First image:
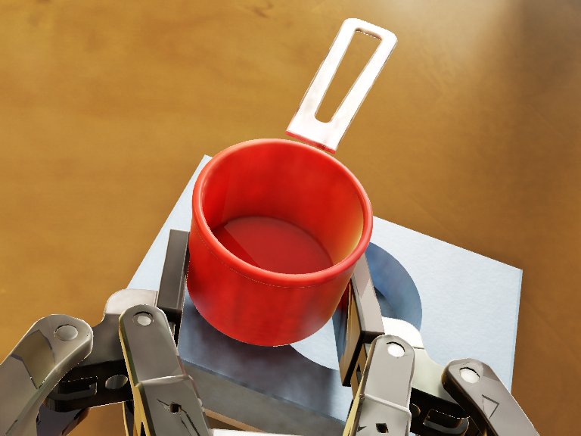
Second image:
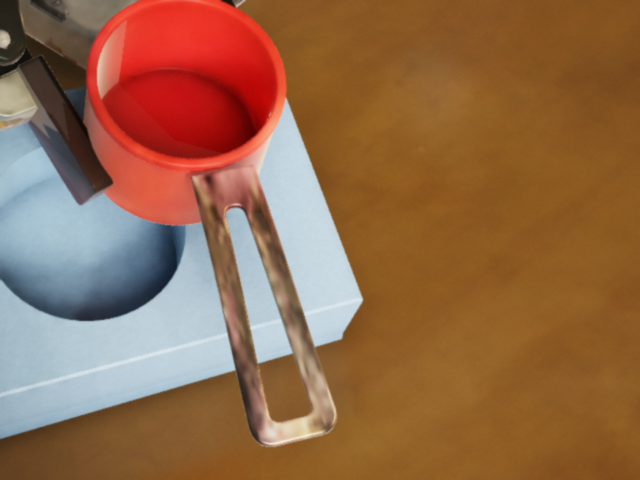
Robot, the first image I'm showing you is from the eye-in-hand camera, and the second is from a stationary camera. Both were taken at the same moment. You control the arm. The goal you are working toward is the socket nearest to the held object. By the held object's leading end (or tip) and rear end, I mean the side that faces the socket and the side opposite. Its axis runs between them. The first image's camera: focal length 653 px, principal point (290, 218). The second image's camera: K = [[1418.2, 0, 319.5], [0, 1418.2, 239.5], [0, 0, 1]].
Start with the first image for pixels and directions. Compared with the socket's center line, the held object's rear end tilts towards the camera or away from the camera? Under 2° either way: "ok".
ok
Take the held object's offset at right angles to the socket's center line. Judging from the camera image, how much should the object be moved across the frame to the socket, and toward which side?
27 mm toward the right
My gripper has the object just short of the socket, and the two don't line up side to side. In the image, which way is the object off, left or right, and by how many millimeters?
Left, 27 mm
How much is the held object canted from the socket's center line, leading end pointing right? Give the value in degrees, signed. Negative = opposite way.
-1
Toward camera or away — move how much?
13 mm away from the camera.
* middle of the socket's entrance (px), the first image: (345, 297)
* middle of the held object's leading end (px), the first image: (264, 276)
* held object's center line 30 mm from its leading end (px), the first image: (280, 217)
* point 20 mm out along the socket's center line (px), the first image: (360, 265)
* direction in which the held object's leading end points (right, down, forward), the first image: [-0.19, 0.61, 0.77]
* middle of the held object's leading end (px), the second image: (173, 143)
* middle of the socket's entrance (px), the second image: (86, 227)
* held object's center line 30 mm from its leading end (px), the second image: (185, 89)
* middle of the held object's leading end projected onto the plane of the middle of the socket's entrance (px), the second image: (168, 166)
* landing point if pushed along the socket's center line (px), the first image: (258, 298)
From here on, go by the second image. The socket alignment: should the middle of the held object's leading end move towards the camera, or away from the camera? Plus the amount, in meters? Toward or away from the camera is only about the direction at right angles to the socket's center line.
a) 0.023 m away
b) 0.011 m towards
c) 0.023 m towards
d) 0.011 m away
c
